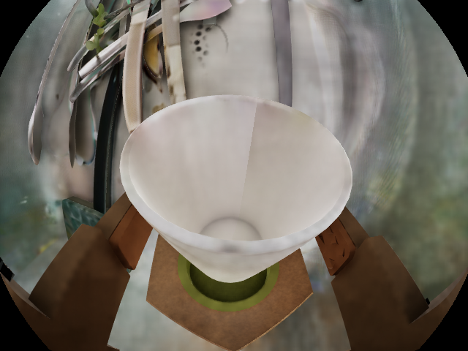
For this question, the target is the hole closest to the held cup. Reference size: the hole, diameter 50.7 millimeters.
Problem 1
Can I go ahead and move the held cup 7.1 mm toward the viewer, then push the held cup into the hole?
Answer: Not yet. Tilt the held cup's tail end 7 degrees away from the viewer, pivoting on its leading end. Then make that move, and slide it straight in.
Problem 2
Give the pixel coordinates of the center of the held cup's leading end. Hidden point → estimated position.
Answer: (229, 247)
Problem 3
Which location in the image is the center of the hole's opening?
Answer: (228, 261)
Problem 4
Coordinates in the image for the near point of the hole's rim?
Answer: (227, 302)
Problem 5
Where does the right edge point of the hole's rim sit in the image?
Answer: (270, 260)
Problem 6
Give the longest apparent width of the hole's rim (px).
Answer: 84
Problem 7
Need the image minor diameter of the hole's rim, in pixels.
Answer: 74
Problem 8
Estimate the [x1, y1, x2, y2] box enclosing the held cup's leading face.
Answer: [192, 216, 265, 283]
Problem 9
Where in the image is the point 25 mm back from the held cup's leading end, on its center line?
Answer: (231, 228)
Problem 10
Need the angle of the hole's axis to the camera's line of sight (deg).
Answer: 24
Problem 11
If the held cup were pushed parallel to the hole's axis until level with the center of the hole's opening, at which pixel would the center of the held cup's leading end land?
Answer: (229, 251)
